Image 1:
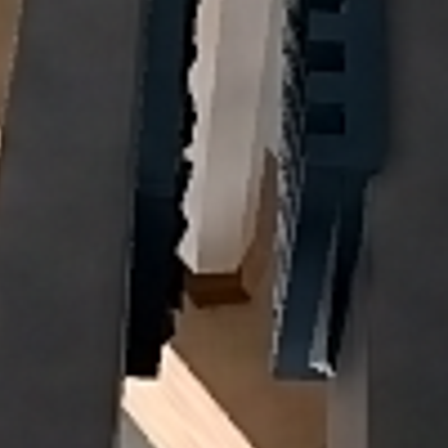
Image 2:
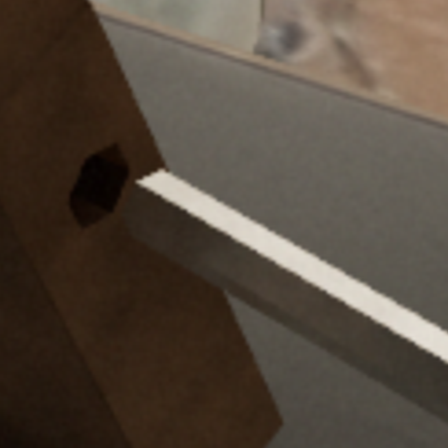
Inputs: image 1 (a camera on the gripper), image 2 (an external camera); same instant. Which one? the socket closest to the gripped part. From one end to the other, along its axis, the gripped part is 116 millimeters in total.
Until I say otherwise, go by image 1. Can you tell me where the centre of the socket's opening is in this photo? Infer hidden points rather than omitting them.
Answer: (219, 265)
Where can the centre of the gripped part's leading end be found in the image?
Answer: (212, 241)
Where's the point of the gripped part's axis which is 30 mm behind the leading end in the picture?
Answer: (229, 58)
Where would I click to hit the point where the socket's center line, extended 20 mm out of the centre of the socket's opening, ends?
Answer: (215, 164)
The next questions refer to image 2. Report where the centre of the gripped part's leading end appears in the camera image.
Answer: (147, 202)
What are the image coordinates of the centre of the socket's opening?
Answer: (99, 186)
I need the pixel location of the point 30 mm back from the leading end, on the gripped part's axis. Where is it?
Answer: (375, 337)
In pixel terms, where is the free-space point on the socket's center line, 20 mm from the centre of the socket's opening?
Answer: (256, 260)
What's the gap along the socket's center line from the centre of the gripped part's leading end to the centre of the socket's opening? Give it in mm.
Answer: 5.7 mm
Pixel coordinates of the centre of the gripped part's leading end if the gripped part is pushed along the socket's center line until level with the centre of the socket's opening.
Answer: (102, 182)
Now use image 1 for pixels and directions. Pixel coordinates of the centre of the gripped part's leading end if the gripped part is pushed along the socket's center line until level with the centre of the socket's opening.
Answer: (213, 268)
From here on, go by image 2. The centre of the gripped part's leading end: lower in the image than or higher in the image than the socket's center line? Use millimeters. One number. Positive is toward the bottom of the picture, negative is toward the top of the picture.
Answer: -0.5
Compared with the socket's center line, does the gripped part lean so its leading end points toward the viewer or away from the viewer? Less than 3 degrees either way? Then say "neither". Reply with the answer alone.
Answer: neither
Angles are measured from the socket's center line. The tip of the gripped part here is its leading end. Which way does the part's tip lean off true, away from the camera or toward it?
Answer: Away
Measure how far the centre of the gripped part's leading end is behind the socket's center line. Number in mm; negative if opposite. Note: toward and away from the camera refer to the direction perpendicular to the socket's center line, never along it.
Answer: 0.3
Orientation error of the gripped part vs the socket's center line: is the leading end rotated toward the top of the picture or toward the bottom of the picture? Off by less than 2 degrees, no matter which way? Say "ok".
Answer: Up
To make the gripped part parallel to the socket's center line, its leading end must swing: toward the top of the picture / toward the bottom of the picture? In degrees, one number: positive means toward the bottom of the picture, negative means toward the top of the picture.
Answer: 4.3
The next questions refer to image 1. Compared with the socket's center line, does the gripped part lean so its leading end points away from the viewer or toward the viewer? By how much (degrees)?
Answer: Toward, 2.8 degrees
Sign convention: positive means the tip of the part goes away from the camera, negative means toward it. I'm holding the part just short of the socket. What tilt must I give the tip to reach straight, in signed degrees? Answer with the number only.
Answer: 2.8
